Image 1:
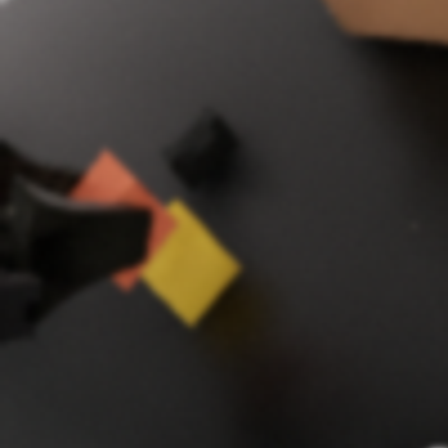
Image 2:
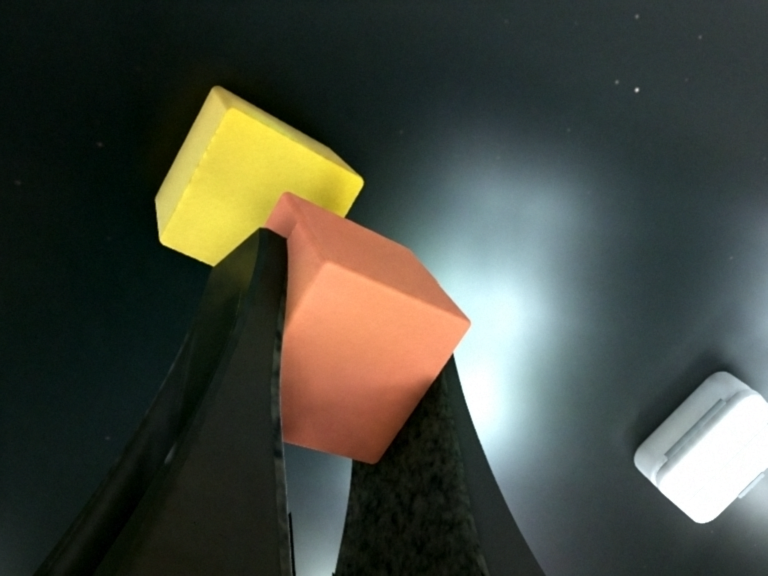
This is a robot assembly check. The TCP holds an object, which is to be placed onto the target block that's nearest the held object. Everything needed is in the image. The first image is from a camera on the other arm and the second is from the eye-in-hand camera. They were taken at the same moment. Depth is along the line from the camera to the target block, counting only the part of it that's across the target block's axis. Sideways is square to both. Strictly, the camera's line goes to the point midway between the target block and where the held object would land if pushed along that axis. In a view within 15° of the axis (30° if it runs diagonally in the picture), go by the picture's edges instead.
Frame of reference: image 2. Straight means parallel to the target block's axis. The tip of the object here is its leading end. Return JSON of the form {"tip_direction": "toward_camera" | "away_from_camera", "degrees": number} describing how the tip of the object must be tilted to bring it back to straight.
{"tip_direction": "away_from_camera", "degrees": 5.8}
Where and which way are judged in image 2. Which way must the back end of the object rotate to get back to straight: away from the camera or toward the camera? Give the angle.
Toward the camera, 5.8°
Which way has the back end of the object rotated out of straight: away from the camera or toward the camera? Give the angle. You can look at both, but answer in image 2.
Away from the camera, 5.8°
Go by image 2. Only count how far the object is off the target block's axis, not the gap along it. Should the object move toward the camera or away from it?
toward
